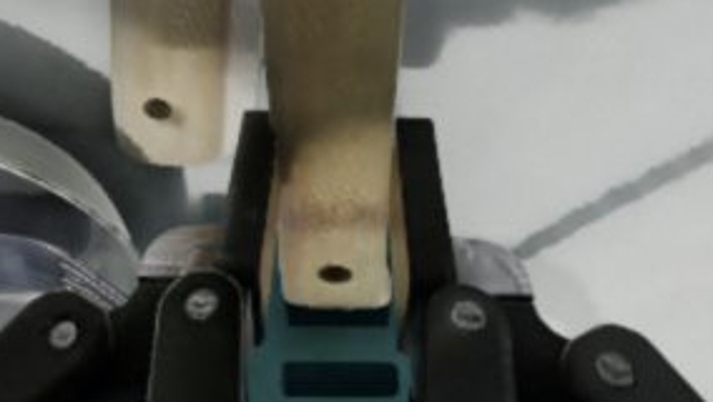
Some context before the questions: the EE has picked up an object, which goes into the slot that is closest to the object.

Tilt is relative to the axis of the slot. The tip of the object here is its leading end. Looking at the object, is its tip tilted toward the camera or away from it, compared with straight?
away
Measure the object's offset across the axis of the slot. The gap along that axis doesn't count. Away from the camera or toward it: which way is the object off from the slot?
away
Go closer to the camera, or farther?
Closer.
